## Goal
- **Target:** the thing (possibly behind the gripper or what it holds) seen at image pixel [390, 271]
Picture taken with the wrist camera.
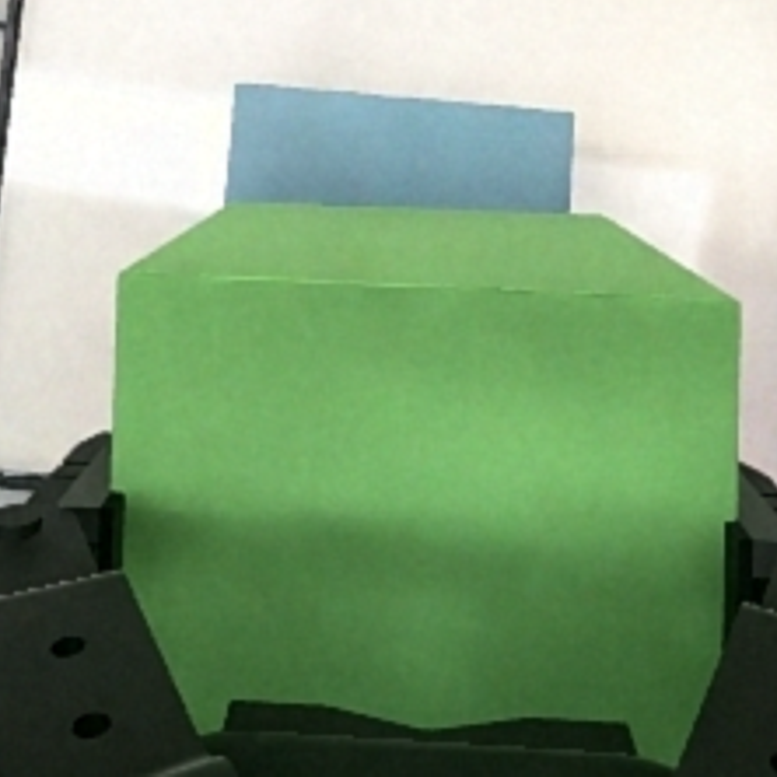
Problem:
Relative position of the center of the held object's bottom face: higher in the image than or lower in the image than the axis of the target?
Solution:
Lower
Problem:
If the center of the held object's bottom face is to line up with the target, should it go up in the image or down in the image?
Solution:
Up
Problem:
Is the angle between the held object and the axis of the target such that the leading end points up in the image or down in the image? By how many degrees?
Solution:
6.1° up
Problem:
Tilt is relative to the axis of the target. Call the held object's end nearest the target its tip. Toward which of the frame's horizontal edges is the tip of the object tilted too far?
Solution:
Toward the top edge
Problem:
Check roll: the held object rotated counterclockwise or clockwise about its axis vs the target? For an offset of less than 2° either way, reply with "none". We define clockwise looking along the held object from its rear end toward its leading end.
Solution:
Counterclockwise
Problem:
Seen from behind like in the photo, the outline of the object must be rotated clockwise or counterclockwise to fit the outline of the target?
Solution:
clockwise
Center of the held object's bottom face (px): (411, 391)
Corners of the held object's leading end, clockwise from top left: (230, 200), (605, 213), (597, 588), (219, 568)
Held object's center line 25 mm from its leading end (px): (412, 441)
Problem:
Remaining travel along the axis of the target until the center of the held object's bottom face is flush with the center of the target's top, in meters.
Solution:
Hard to tell when looking along the axis: roughly 0.0000 to 0.0170 m. A look from the side would settle it.
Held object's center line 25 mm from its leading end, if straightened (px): (413, 425)
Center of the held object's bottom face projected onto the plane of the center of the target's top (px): (410, 385)
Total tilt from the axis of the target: 6.1°
